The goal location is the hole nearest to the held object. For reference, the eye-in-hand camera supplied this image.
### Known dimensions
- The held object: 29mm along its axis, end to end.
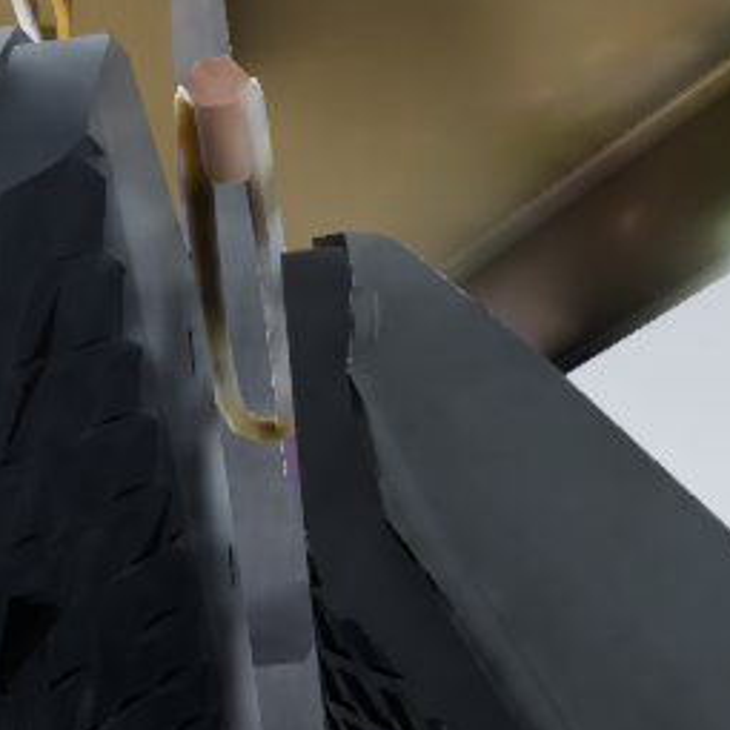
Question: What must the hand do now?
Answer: Shift the held object 2.1 mm left and 4.1 mm towards the camera. Then guide it straight in.
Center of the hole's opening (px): (252, 626)
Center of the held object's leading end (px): (268, 437)
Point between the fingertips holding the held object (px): (243, 258)
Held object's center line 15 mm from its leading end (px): (246, 279)
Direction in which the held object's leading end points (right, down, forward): [0.06, 0.65, 0.76]
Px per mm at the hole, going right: 19.5
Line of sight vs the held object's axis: 24 degrees
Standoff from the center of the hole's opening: 13.1 mm
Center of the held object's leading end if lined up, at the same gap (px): (235, 527)
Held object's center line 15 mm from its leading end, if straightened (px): (250, 280)
